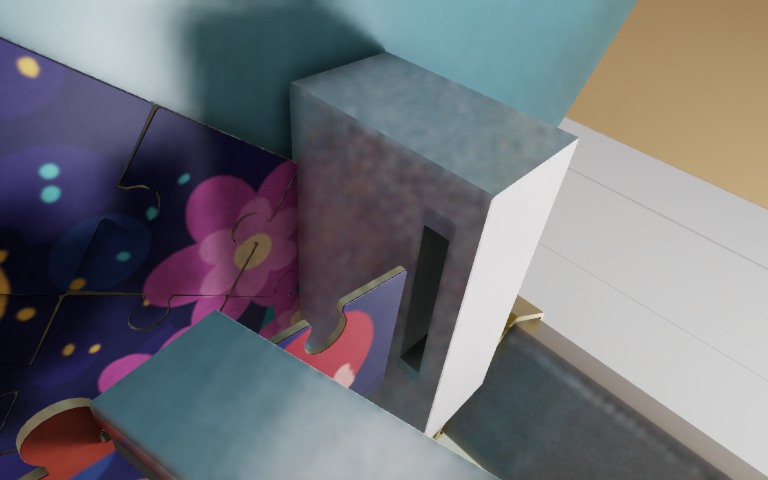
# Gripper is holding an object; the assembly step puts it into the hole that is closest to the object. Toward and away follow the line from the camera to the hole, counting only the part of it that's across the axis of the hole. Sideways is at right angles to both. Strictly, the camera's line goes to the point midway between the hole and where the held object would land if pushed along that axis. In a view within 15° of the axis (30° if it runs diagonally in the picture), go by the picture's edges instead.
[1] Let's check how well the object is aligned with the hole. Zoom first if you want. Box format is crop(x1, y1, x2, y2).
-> crop(290, 160, 580, 450)
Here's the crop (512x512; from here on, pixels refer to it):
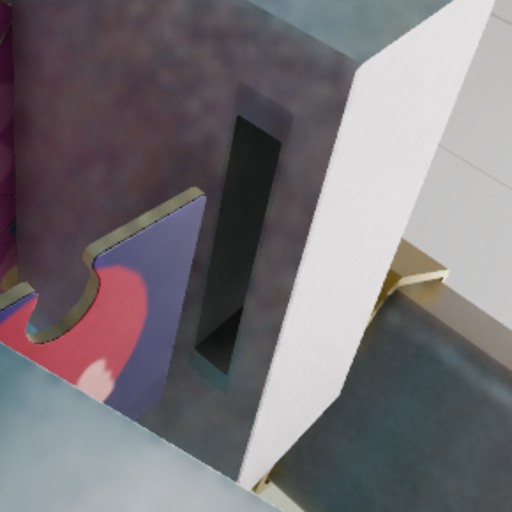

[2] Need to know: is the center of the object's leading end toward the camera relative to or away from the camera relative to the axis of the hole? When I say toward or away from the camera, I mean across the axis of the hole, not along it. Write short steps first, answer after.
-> Leading end at (177, 304), hole at (231, 261)
Gap along the axis ≈ 9.5 mm
Pushed straight in, it lands at (220, 269)
Its miss has a component of 13.7 px away from the camera
Scale that way ≈ 3.83 px/mm
Offset = 13.7 / 3.83 = 3.6 mm
=> away

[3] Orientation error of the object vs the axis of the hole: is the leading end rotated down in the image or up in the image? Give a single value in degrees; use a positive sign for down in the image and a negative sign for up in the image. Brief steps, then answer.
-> Leading end at (177, 304)
10 mm back along its center line: (124, 339)
If it were straight, that would be at (127, 345)
The difference has a component of 6.1 px up in the image
At about 7.49 px/mm, that's 6.1 / 7.49 = 0.8 mm
Its rear end leans asin(0.8 / 10) = 5° that way, so its leading end points down in the image
=> 5
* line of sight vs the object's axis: 59°
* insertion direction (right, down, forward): [0.68, -0.44, 0.58]
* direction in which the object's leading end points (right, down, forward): [0.73, -0.37, 0.58]
